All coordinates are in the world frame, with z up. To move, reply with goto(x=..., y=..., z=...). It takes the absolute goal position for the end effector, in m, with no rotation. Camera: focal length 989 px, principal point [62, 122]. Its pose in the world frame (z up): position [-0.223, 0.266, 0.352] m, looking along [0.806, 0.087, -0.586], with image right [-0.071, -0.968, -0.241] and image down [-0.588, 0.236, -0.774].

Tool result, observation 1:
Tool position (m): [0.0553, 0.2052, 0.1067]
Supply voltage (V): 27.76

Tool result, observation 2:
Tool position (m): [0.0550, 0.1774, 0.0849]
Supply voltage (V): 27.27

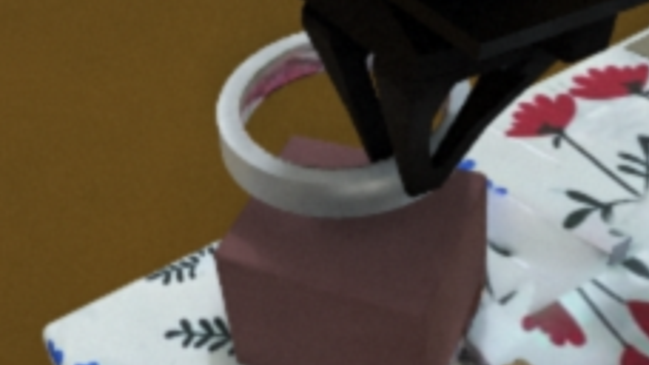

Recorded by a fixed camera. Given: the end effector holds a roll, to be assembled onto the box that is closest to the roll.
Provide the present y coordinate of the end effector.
0.1774

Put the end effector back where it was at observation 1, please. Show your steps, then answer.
Now at [0.0550, 0.1774, 0.0849]
Move by [0.0003, 0.0278, 0.0218]
x: 0.0550 + 0.0003 = 0.0553
y: 0.1774 + 0.0278 = 0.2052
z: 0.0849 + 0.0218 = 0.1067
Answer: goto(x=0.0553, y=0.2052, z=0.1067)

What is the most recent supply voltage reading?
27.27 V
